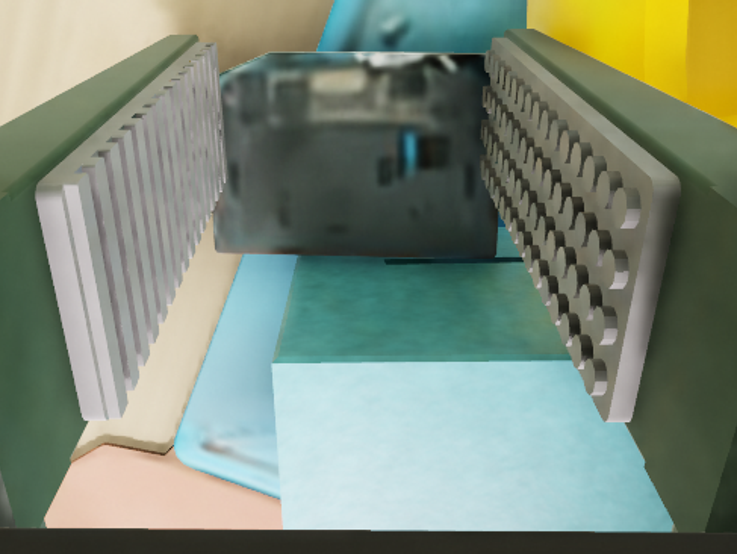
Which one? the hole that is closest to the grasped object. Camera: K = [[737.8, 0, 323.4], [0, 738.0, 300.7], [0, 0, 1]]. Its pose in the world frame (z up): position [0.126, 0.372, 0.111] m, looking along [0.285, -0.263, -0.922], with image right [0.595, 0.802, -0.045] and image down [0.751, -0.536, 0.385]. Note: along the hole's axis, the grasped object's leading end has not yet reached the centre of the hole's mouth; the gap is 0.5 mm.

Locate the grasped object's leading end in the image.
(351,256)
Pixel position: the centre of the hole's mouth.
(532,259)
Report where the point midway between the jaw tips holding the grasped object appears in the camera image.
(350,111)
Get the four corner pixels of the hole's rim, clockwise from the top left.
(384,259), (680,254), (687,259), (384,264)
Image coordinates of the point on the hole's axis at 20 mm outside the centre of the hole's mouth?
(542,137)
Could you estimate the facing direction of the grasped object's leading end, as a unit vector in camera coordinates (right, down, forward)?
[0.02, 0.96, 0.29]
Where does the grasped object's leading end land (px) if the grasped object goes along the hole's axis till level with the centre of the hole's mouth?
(351,258)
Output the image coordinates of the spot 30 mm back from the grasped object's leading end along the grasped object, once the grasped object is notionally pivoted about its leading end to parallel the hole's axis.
(347,72)
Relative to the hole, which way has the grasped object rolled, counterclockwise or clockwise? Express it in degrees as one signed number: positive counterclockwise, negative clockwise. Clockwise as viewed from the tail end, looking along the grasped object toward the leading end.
-6
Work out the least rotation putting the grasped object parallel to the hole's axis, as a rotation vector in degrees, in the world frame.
[3, 5, 0]
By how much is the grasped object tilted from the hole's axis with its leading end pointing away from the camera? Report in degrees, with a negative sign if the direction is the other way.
-6
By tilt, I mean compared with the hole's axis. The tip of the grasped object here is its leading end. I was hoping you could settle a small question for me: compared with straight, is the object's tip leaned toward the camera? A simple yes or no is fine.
Yes
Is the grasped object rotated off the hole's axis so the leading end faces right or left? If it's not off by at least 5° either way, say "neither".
neither
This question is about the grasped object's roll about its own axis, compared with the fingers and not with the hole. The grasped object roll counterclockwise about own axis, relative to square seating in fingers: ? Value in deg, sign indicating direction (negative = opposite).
-7
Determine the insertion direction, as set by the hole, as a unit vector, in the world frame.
[0.82, -0.57, 0.00]
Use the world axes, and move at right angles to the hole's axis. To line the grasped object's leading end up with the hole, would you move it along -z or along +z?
+z
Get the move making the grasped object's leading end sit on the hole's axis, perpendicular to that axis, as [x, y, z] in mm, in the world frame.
[17.0, 24.6, 2.0]
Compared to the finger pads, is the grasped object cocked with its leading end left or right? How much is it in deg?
Right, 1°
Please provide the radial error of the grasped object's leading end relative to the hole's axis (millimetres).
30.0 mm
